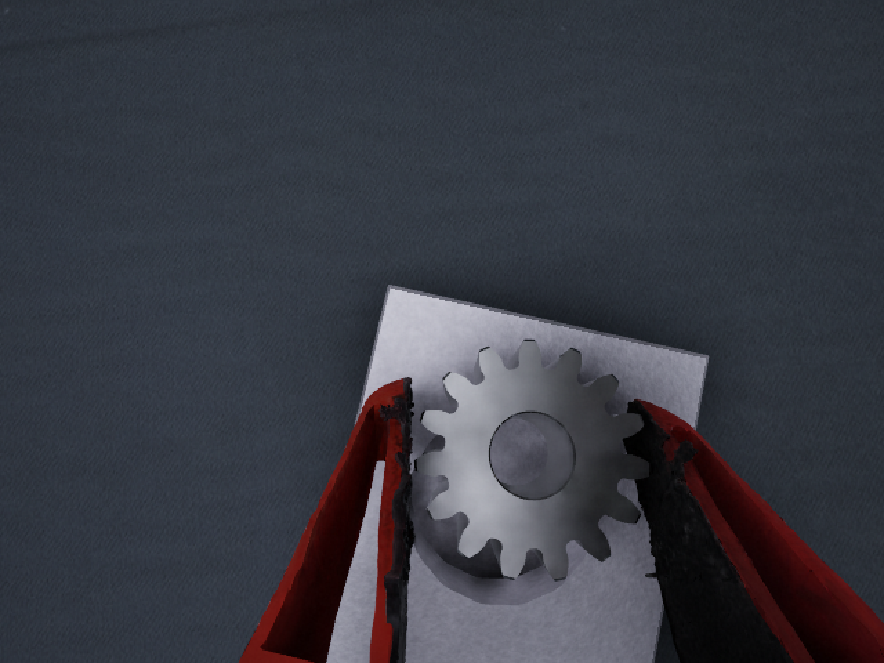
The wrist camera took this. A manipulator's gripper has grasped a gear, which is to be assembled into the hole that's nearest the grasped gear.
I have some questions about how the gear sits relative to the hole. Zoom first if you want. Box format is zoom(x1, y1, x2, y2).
zoom(210, 113, 760, 663)
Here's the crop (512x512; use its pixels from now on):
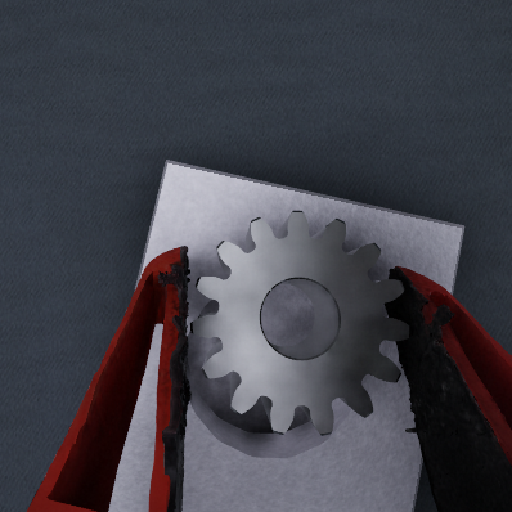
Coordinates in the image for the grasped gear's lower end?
(283, 314)
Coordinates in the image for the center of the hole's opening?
(271, 366)
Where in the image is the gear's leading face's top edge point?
(281, 229)
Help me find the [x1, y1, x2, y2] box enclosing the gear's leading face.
[197, 229, 369, 405]
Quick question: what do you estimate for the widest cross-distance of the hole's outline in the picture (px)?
182 px
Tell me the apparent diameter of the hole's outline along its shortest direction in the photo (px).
175 px
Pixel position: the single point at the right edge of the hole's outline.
(360, 366)
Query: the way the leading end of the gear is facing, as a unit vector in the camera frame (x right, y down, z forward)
[0.02, 0.21, 0.98]
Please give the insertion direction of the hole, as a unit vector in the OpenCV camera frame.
[0.02, 0.09, 1.00]
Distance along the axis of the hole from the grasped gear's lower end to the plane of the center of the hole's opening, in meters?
Can't tell exactly when looking along the axis: about 0.0000 to 0.0100 m. A side view would help.
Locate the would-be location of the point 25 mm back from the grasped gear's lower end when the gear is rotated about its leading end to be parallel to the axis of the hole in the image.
(300, 333)
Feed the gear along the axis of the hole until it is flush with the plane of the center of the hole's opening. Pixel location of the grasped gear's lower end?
(281, 311)
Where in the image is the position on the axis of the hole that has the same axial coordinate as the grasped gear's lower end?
(273, 371)
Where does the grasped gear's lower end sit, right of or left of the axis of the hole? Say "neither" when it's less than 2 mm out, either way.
Right
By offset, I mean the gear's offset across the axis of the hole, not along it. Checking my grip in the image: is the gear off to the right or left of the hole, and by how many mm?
Right, 2.7 mm
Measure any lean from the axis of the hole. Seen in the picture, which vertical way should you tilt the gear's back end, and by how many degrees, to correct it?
Down, 6.8°
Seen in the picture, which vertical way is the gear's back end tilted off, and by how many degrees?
Up, 6.8°
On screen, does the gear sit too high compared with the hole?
Yes
